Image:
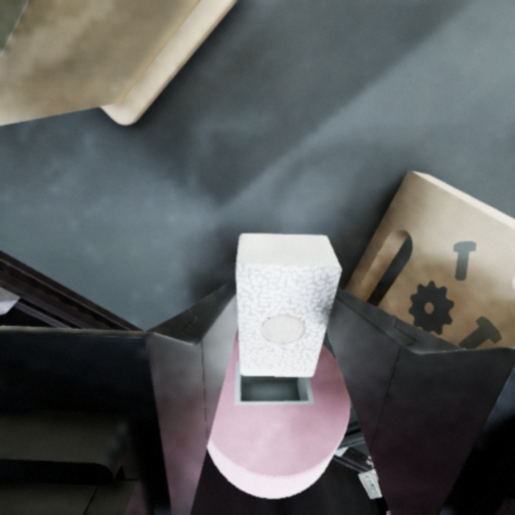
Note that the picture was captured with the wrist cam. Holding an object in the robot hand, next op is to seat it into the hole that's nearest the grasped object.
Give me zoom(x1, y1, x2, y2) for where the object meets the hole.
zoom(140, 180, 350, 390)
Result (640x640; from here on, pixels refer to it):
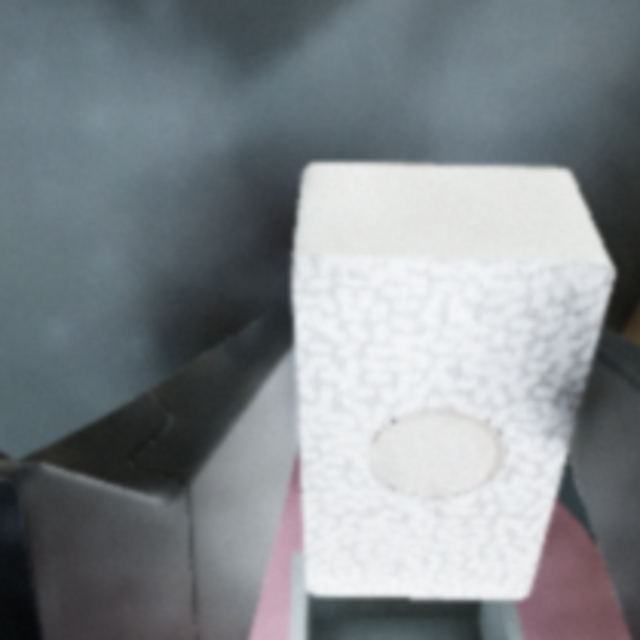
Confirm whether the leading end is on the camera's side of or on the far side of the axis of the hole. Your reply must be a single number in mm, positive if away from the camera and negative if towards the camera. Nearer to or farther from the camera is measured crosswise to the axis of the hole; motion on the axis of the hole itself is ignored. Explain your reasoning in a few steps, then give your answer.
Leading end at [413, 540], hole at [404, 612]
Gap along the axis ≈ 19.6 mm
Pushed straight in, it lands at [406, 600]
Its miss has a component of 11.9 px away from the camera
Scale that way ≈ 5.17 px/mm
Offset = 11.9 / 5.17 = 2.3 mm
Answer: 2.3
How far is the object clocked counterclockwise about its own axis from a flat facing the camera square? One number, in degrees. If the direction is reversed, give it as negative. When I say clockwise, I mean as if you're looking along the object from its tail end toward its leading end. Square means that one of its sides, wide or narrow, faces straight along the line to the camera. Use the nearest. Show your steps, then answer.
Across its leading end, its midline runs from [309, 538] to [516, 543]
Square to the camera, that would run from [311, 525] to [518, 556]
So it's rolled about 8° counterclockwise
Answer: 8
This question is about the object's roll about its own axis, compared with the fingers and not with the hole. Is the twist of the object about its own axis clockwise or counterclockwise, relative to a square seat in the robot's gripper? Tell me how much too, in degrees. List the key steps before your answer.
Across its leading end, its midline runs from [309, 538] to [516, 543]
Square in the fingers, that would run from [309, 537] to [517, 544]
So it's rolled about 1° counterclockwise
Answer: counterclockwise, 1°
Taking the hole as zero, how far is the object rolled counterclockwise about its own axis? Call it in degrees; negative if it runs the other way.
-2
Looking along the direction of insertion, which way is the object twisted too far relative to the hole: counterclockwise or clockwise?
clockwise
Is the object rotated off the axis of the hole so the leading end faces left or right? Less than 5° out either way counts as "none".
none
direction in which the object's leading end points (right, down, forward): [-0.02, 0.81, 0.58]
